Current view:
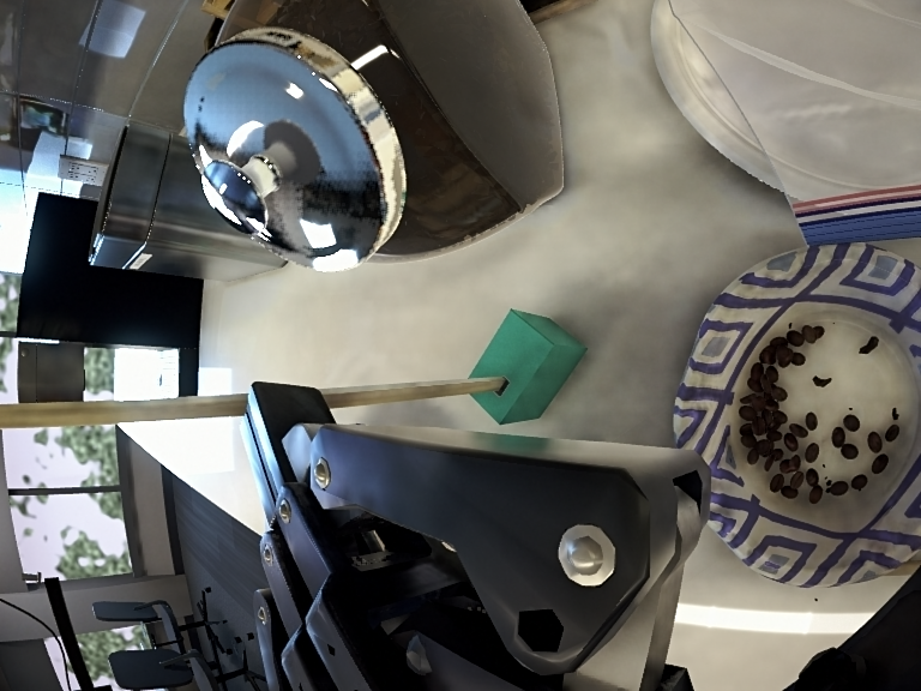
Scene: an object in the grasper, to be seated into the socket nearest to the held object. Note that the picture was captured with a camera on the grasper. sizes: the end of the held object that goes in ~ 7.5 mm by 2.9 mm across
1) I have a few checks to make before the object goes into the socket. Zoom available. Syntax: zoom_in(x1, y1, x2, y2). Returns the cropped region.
zoom_in(440, 320, 560, 440)
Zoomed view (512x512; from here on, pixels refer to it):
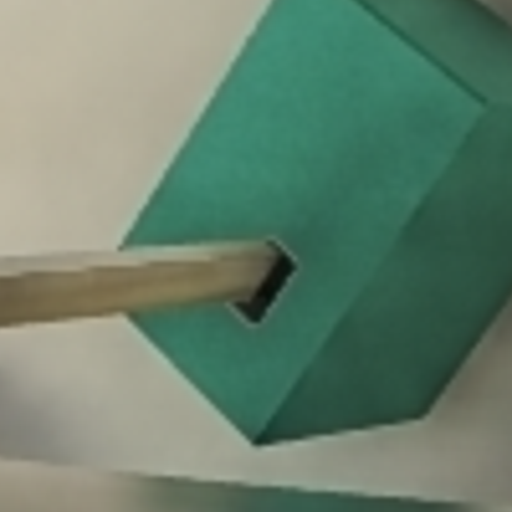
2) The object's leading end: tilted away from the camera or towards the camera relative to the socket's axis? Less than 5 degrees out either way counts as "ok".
ok
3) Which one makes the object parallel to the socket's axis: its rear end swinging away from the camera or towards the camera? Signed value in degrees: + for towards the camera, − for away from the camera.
-3
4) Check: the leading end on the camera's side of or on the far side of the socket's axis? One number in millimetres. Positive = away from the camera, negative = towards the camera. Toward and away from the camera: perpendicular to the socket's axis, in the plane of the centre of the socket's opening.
-1.9
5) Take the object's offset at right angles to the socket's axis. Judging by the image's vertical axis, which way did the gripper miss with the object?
Up
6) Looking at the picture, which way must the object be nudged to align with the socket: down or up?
Down
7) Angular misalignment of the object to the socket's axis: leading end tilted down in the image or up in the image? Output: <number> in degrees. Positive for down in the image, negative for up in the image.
-2
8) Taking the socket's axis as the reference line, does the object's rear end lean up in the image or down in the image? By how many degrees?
down, 2 degrees
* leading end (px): [256, 269]
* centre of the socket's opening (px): [262, 282]
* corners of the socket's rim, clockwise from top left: [268, 237], [298, 264], [255, 327], [227, 300]
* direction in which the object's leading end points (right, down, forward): [0.57, 0.02, 0.82]
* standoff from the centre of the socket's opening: 4.0 mm
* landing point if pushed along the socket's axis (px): [275, 269]
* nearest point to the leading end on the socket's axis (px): [244, 283]
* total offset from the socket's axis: 2.5 mm
